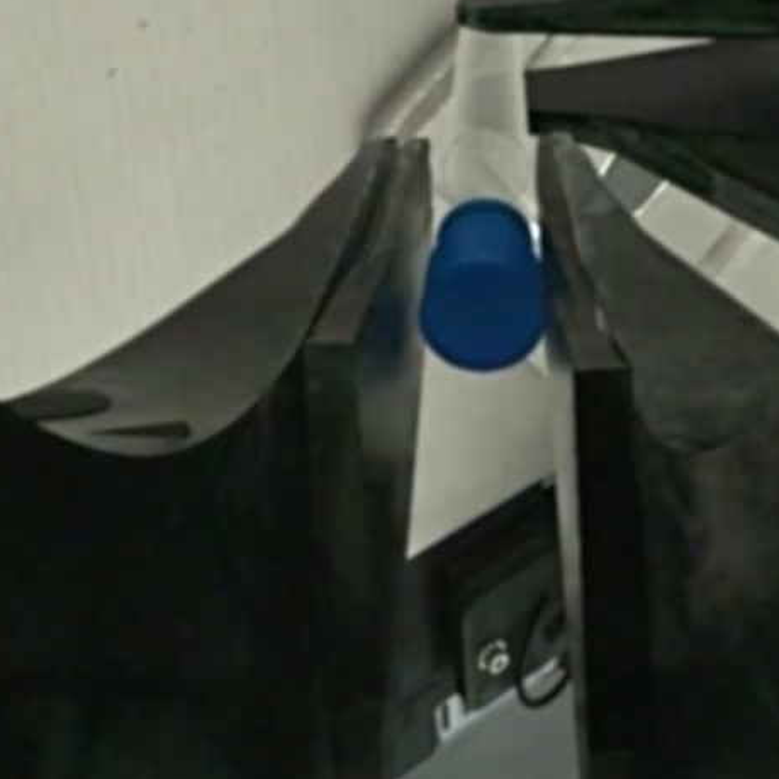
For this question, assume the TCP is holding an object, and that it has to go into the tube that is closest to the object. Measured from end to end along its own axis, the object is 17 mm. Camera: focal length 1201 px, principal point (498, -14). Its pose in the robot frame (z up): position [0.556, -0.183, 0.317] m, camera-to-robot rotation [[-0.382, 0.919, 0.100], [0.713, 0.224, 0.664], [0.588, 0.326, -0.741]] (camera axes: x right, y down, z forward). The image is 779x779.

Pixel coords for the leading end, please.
(485, 235)
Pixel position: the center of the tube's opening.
(486, 170)
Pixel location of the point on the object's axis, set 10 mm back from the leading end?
(483, 282)
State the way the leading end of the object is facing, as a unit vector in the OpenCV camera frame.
[0.01, -0.30, 0.95]
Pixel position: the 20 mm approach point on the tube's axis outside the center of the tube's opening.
(485, 235)
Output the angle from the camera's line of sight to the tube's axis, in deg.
23
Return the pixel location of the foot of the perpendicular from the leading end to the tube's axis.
(484, 272)
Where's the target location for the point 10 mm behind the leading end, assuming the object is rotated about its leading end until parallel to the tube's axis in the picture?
(484, 278)
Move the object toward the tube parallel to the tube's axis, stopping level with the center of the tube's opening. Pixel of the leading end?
(487, 139)
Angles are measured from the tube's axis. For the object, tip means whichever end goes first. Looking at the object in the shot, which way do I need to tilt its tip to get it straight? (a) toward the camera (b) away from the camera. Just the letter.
b
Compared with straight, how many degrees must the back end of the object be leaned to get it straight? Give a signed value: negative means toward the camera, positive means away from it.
-3°
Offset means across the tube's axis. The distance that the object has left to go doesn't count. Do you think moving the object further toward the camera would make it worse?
Yes
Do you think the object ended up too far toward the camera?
Yes
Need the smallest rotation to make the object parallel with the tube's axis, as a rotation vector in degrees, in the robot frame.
[1, -2, -2]
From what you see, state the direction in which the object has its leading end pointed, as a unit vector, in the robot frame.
[-0.18, 0.57, -0.80]
